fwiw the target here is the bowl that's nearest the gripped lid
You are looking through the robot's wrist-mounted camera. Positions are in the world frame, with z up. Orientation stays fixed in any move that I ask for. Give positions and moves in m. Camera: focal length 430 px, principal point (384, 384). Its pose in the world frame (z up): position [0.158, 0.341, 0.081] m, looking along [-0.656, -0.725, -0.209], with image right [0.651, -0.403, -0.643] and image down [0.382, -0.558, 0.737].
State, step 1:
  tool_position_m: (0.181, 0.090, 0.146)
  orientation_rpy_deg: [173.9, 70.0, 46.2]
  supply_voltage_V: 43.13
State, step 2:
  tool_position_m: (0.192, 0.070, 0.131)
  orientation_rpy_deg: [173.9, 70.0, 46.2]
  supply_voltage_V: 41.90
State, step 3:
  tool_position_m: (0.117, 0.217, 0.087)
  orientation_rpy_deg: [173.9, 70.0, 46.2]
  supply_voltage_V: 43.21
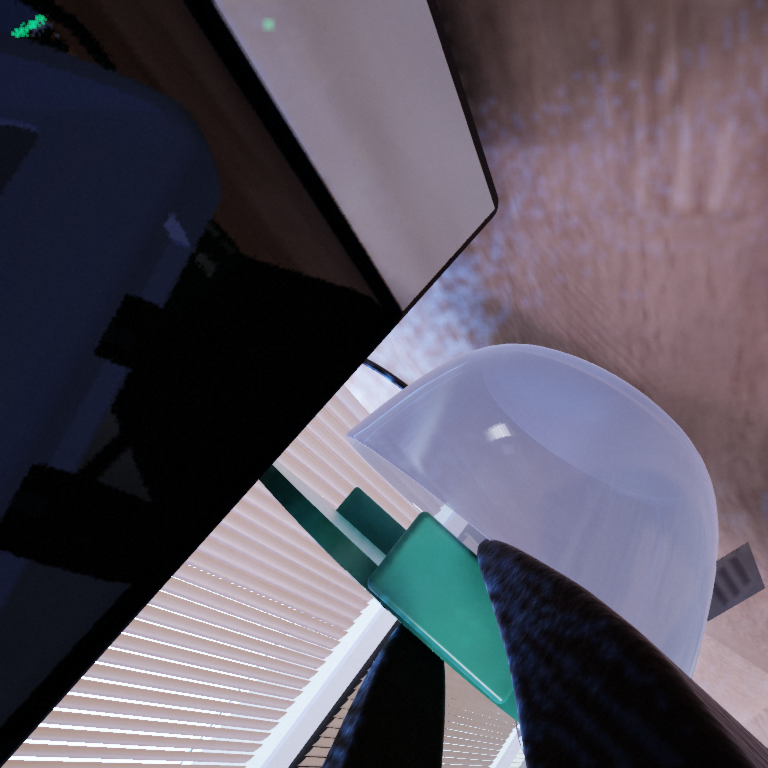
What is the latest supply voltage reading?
43.21 V
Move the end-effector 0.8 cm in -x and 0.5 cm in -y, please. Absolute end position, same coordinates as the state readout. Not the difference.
(0.109, 0.212, 0.087)
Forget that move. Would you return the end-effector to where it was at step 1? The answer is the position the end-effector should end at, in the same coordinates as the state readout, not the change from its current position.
(0.181, 0.090, 0.146)
